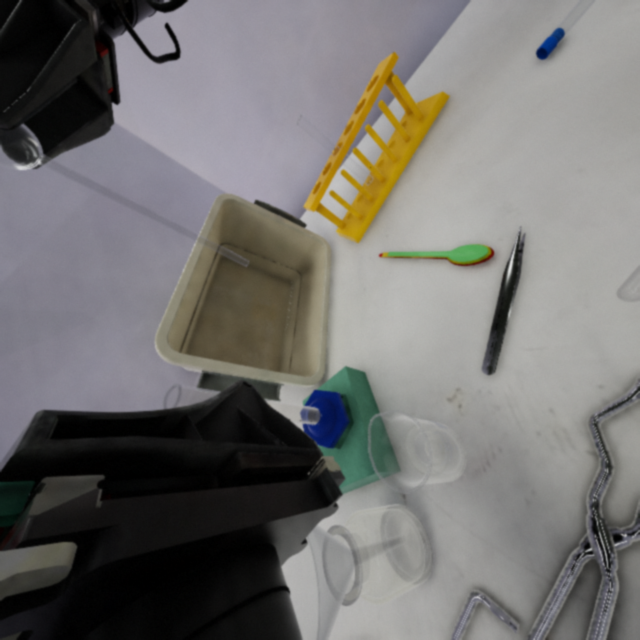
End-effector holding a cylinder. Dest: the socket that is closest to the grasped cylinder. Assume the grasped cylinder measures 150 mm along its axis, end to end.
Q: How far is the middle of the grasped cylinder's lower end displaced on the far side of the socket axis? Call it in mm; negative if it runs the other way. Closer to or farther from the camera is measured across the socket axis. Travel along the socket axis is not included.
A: -6.3
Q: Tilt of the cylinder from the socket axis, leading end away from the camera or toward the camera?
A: Away
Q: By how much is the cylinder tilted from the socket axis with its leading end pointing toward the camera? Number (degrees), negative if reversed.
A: -15.9
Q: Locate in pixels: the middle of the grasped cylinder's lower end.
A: (324, 417)
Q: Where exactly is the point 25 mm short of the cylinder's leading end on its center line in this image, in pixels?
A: (309, 415)
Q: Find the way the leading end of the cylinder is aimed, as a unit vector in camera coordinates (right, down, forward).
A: [0.58, 0.38, 0.72]
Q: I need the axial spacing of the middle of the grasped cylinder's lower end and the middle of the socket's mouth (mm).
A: 18.2
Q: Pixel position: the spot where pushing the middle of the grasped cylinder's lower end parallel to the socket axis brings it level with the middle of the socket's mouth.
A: (337, 418)
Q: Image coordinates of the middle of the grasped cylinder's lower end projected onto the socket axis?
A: (320, 417)
